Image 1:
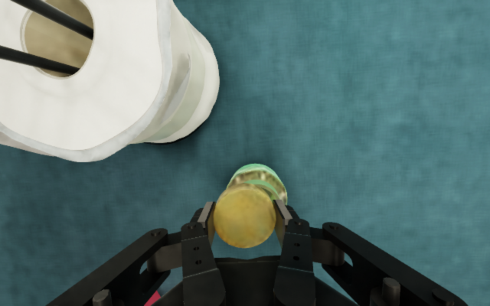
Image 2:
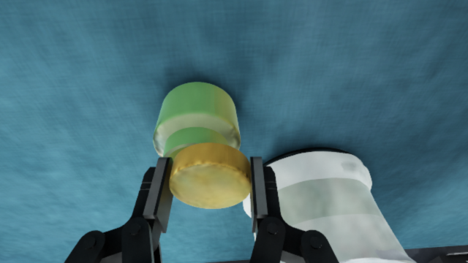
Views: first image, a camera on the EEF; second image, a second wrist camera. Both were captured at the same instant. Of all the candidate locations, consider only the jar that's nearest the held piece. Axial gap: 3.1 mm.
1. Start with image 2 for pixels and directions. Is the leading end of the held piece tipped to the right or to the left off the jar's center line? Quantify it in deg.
4° right

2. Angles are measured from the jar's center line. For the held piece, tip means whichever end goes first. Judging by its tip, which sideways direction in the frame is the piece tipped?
Right

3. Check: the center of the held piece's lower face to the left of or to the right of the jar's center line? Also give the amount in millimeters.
9.5 mm right
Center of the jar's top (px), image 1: (255,208)
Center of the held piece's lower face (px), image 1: (244,210)
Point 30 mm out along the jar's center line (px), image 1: (256,227)
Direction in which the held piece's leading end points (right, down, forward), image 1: [-0.02, -0.15, 0.99]
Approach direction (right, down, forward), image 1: [0.04, -0.15, 0.99]
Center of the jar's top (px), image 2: (196,165)
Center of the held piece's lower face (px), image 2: (211,168)
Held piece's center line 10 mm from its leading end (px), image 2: (210,182)
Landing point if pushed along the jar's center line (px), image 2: (211,164)
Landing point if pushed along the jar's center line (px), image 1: (244,209)

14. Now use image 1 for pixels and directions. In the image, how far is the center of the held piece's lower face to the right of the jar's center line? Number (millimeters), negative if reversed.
-9.5

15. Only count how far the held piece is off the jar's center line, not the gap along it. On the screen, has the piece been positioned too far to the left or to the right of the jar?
It has been positioned too far to the left.

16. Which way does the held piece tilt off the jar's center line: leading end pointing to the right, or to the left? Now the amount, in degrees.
4° left

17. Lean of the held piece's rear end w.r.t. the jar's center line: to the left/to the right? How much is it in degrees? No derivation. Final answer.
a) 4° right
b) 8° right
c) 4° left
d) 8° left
a
